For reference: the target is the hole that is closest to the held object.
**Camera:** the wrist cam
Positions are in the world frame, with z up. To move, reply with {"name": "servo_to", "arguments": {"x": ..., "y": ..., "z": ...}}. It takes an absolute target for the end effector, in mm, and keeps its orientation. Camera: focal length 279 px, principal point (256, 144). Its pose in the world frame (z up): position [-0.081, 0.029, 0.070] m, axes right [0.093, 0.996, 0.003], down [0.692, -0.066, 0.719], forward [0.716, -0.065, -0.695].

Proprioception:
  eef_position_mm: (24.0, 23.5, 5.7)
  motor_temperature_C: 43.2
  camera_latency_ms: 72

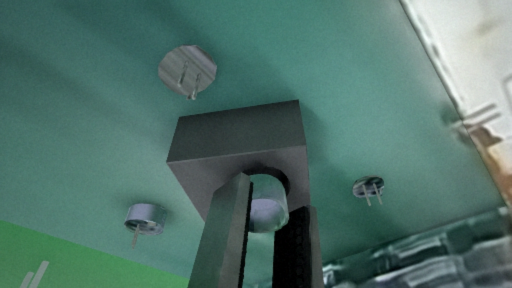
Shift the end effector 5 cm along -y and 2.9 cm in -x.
{"name": "servo_to", "arguments": {"x": -5.0, "y": -26.5, "z": 5.7}}
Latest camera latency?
72 ms
